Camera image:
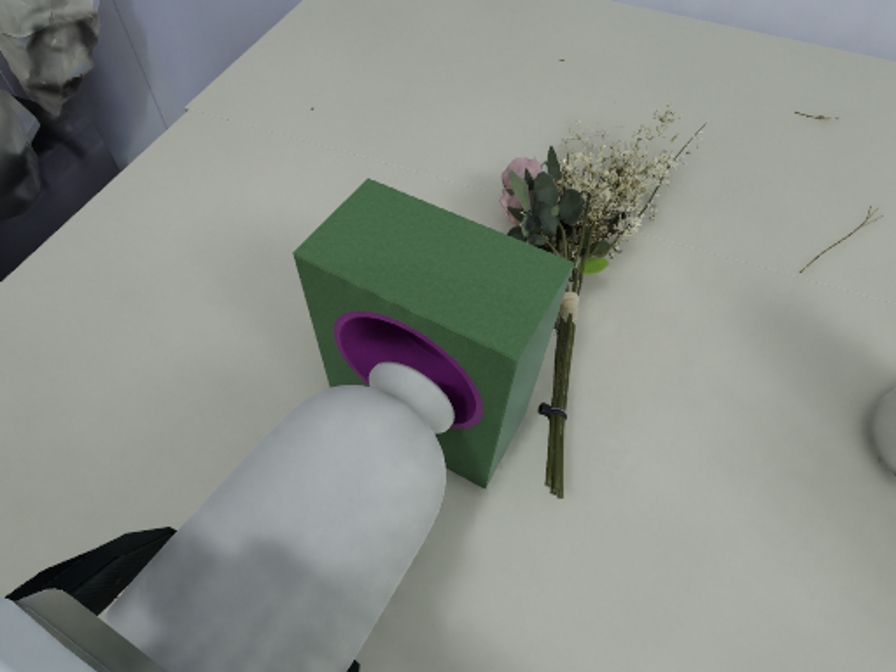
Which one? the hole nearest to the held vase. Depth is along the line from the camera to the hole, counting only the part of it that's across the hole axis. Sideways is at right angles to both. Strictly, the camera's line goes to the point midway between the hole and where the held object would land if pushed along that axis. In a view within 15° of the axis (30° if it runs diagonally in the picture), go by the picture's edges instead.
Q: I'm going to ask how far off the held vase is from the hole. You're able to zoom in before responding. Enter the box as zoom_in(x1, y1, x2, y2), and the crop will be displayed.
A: zoom_in(80, 132, 620, 672)
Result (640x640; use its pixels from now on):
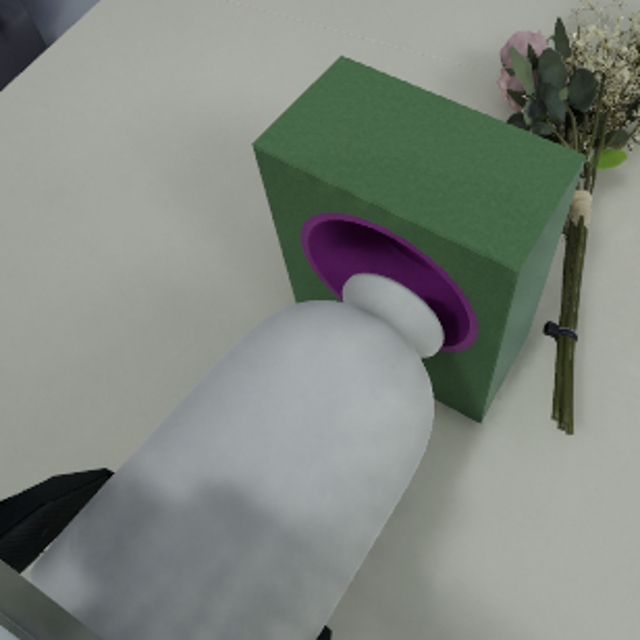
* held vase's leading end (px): [393, 314]
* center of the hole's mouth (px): [386, 287]
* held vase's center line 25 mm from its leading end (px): [359, 360]
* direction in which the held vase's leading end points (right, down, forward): [0.49, -0.64, 0.59]
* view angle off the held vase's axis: 61°
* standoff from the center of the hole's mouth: 9.2 mm
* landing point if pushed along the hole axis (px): [405, 297]
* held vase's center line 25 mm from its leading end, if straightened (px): [359, 364]

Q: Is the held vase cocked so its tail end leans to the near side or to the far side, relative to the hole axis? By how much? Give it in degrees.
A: 5° to the near side

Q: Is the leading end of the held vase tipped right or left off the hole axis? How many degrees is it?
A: 2° right

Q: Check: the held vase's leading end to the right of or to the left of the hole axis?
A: right

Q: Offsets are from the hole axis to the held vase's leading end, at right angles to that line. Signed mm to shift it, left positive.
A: 8.7 mm
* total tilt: 6°
